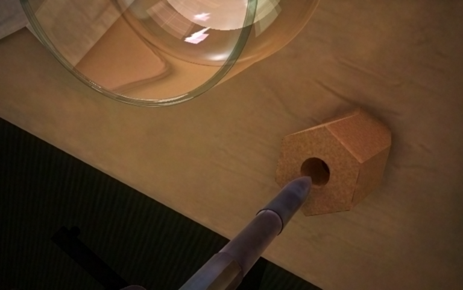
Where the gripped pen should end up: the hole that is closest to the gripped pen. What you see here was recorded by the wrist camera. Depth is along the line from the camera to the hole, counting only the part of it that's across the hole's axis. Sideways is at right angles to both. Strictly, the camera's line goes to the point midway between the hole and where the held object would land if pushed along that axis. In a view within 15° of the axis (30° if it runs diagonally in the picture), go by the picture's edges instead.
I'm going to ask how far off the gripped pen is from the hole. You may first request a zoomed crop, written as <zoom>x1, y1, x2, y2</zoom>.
<zoom>240, 130, 340, 230</zoom>
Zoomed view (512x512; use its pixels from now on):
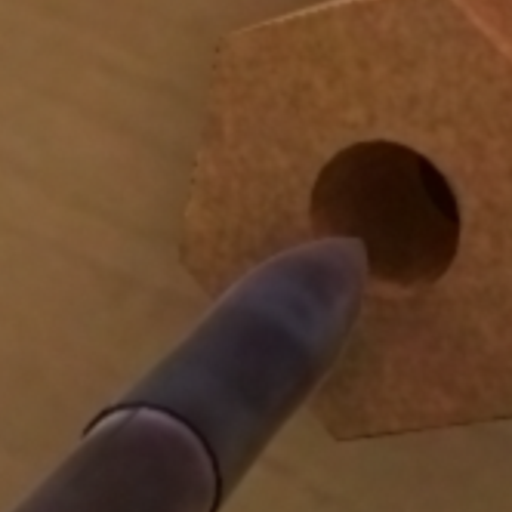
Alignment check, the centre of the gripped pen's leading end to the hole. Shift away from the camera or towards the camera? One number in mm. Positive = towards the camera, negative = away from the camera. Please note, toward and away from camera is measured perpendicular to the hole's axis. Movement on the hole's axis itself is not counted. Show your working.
Leading end at (357, 245), hole at (383, 219)
Gap along the axis ≈ 2.4 mm
Pushed straight in, it lands at (369, 238)
Its miss has a component of 21.5 px away from the camera
Scale that way ≈ 10.54 px/mm
Offset = 21.5 / 10.54 = 2.0 mm
Answer: +2.0
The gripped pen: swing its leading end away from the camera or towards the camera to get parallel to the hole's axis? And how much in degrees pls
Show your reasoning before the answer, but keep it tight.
Leading end at (357, 245)
50 mm back along its center line: (149, 472)
If it were straight, that would be at (27, 427)
The difference has a component of 78.1 px towards the camera
At about 12.31 px/mm, that's 78.1 / 12.31 = 6.3 mm
Its tail end leans asin(6.3 / 50) = 7° that way, so its leading end points away from the camera
Answer: Towards, 7°
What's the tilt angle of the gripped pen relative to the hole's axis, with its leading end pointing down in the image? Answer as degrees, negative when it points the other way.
-7
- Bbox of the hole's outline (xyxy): [309, 140, 459, 297]
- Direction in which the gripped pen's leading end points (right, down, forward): [0.42, -0.22, 0.88]
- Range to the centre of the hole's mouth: 18.6 cm
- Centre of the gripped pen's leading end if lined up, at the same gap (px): (370, 226)
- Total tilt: 10°
